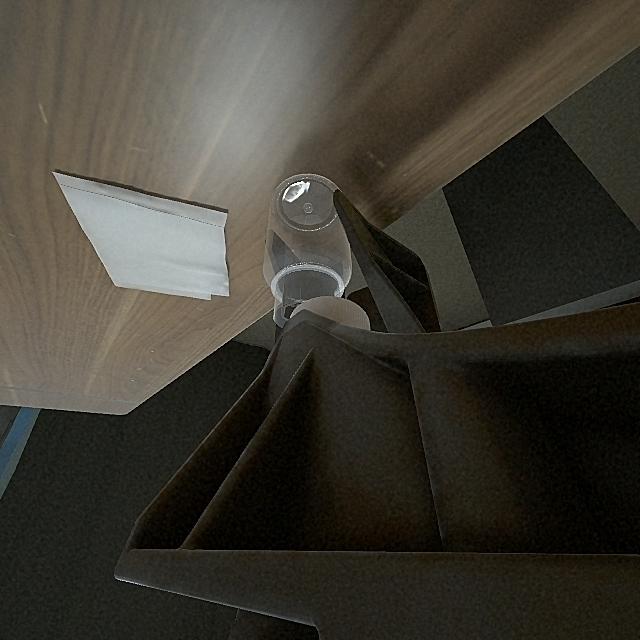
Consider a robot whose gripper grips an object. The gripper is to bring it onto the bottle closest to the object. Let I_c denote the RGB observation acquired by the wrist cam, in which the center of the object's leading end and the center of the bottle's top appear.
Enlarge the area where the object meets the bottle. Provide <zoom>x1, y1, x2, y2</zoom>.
<zoom>250, 270, 410, 430</zoom>
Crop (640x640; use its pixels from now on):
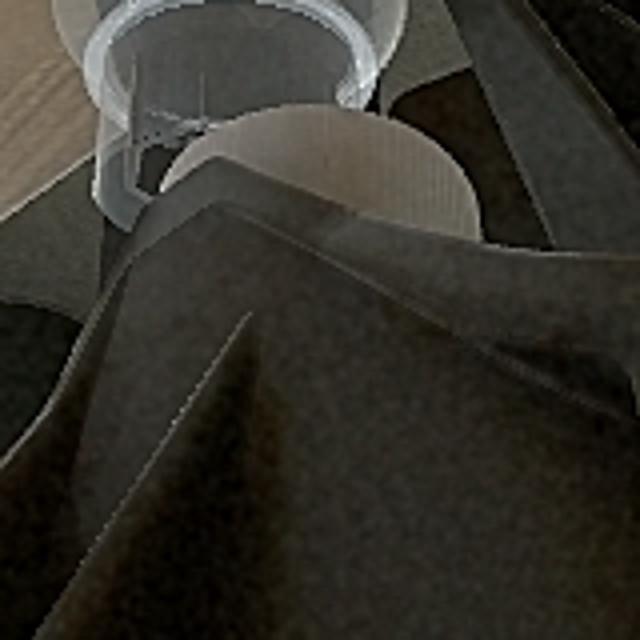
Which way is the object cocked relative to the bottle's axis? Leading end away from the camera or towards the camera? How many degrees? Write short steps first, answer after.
If it were straight, the object would be seen about 63° from end-on
It's seen about 46° from end-on
Its tail end leans 63 - 46 = 17° towards the camera, so its leading end points away from the camera
=> away, 17°
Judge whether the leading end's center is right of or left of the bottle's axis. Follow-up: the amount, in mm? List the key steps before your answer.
Leading end at (316, 227), bottle at (230, 176)
Gap along the axis ≈ 7.1 mm
Pushed straight on, it lands at (314, 173)
Its miss has a component of 84.4 px right
Scale that way ≈ 8.44 px/mm
Offset = 84.4 / 8.44 = 10.0 mm
=> right, 10.0 mm
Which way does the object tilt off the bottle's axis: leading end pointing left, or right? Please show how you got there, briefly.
Leading end at (316, 227)
10 mm back along its center line: (313, 294)
If it were straight, that would be at (319, 307)
The difference has a component of 6.7 px left
At about 9.12 px/mm, that's 6.7 / 9.12 = 0.7 mm
Its tail end leans asin(0.7 / 10) = 4° that way, so its leading end points right
=> right
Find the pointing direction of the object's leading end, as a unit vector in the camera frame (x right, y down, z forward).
[0.06, -0.70, 0.71]
